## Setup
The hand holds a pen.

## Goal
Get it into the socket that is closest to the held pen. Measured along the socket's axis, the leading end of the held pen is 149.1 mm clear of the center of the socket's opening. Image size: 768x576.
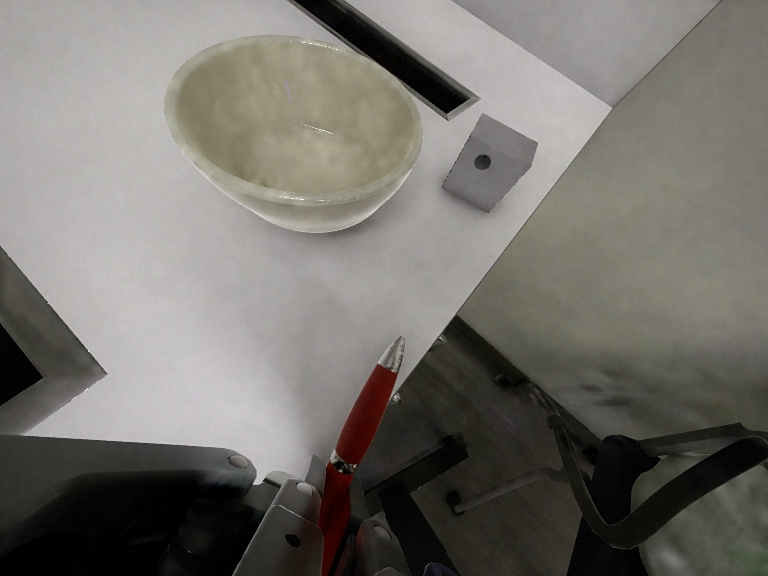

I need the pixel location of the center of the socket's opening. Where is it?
[482, 162]
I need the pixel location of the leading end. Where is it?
[402, 337]
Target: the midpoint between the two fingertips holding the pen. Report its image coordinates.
[323, 495]
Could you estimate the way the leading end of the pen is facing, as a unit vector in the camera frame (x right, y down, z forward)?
[0.44, -0.87, 0.20]
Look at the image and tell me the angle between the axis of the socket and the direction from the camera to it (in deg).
32
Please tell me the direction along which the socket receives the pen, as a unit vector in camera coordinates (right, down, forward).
[0.44, -0.80, 0.41]
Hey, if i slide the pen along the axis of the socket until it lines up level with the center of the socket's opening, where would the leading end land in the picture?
[488, 150]
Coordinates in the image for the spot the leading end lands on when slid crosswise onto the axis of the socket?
[399, 341]
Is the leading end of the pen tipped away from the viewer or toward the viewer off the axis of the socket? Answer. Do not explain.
toward
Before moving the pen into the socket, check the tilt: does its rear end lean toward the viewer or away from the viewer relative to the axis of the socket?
away
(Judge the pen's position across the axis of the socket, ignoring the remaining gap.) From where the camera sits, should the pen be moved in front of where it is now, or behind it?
behind
